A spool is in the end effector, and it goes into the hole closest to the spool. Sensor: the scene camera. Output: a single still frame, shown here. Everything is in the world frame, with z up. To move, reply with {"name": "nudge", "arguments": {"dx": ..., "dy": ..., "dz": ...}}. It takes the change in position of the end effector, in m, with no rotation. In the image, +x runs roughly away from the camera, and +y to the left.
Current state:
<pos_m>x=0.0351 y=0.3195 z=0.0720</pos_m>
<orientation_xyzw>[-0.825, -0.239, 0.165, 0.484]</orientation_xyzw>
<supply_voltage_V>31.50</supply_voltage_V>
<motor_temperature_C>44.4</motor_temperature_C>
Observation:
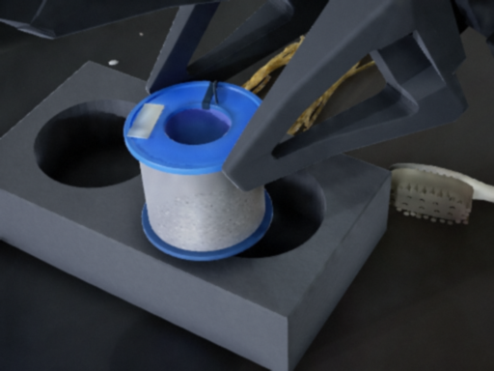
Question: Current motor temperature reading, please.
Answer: 44.4 C

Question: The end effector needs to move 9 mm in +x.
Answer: {"name": "nudge", "arguments": {"dx": 0.0090, "dy": 0.0000, "dz": 0.0000}}

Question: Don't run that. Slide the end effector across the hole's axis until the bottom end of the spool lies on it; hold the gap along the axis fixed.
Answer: {"name": "nudge", "arguments": {"dx": 0.0081, "dy": -0.0169, "dz": 0.0000}}
